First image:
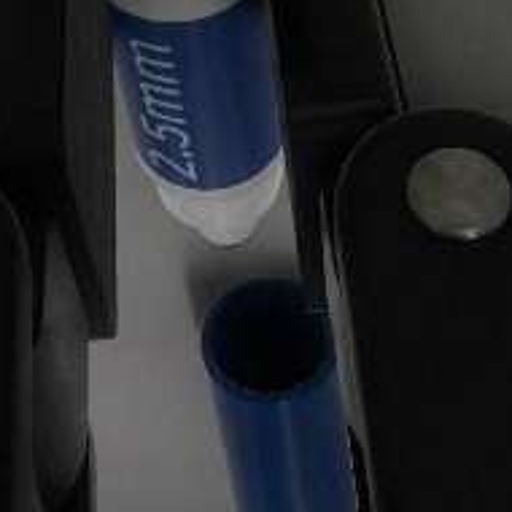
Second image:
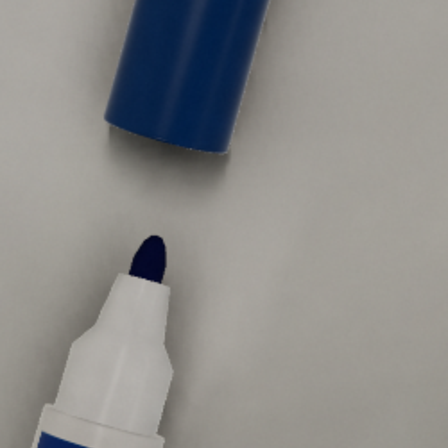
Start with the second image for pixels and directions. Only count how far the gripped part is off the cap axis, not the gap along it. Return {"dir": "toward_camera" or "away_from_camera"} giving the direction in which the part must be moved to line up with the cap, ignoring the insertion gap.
{"dir": "toward_camera"}

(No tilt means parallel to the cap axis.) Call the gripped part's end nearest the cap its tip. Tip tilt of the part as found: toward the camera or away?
As found, the tip is tilted 14° away from the camera.

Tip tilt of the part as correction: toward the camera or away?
As correction, the tip should be tilted 14° toward the camera.

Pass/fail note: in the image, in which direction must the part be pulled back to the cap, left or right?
Left
